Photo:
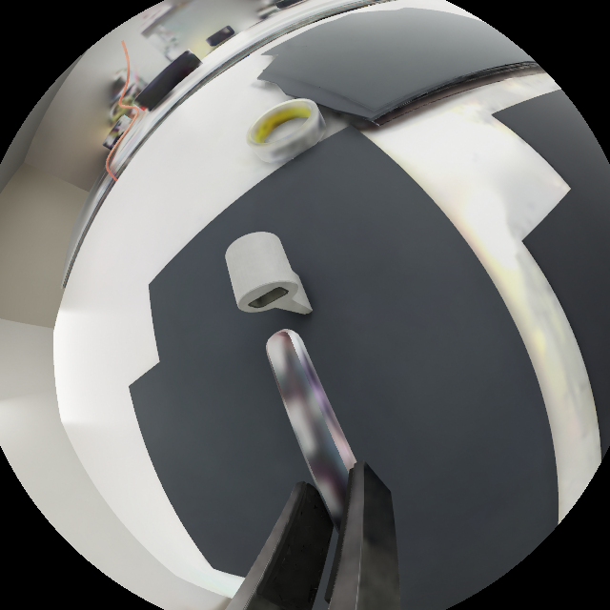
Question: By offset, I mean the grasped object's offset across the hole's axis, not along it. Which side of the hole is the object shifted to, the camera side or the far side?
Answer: The camera side, 7.3 mm.
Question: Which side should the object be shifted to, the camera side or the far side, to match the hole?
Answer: The far side, 7.3 mm.
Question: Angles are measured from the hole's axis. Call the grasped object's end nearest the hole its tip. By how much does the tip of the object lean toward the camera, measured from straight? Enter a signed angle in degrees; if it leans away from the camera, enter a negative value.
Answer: -19°
